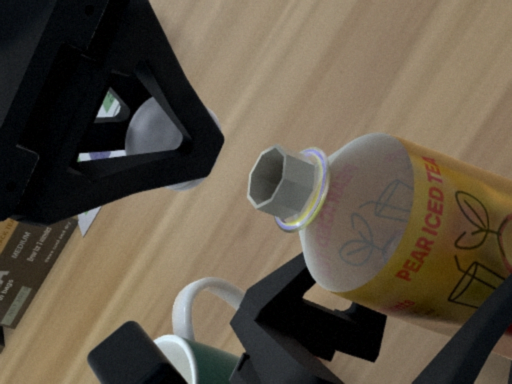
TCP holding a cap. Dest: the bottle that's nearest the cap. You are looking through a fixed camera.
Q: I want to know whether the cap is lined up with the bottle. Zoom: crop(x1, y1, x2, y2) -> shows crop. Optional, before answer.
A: crop(100, 60, 330, 290)
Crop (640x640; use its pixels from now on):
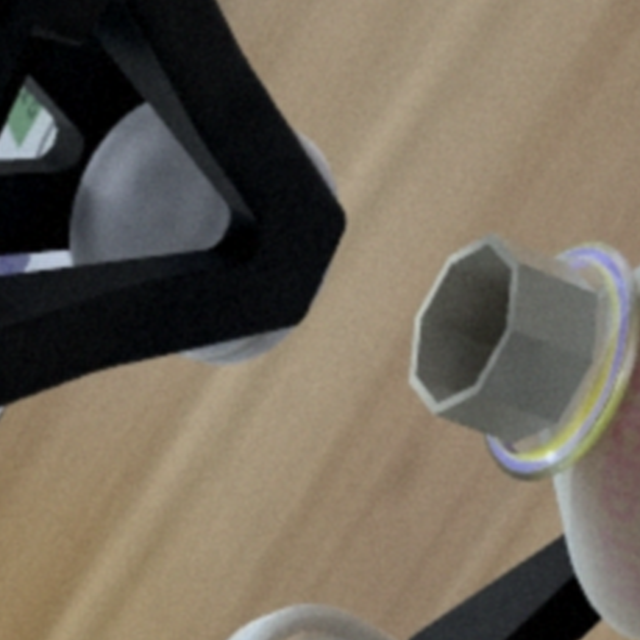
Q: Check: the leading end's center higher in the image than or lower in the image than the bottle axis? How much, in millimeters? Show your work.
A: Leading end at [244, 244], bottle at [462, 323]
Gap along the axis ≈ 32.2 mm
Pushed straight on, it lands at [461, 329]
Its miss has a component of 5.8 px down in the image
Scale that way ≈ 7.99 px/mm
Offset = 5.8 / 7.99 = 0.7 mm
Answer: 0.7 mm lower
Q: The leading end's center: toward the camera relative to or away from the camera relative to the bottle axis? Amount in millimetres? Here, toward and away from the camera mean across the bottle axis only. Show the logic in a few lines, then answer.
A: Leading end at [244, 244], bottle at [462, 323]
Gap along the axis ≈ 32.2 mm
Pushed straight on, it lands at [461, 329]
Its miss has a component of 1.1 px toward the camera
Scale that way ≈ 3.99 px/mm
Offset = 1.1 / 3.99 = 0.3 mm
Answer: 0.3 mm toward
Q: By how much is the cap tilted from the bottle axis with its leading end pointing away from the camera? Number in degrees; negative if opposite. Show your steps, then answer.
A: If it were straight, the cap would be seen about 65° from end-on
It's seen about 47° from end-on
Its rear end leans 65 - 47 = 18° toward the camera, so its leading end points away from the camera
Answer: +18
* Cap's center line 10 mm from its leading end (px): [186, 220]
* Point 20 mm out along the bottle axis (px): [330, 271]
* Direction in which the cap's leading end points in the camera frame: [0.62, 0.25, 0.74]
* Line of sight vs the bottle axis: 60°
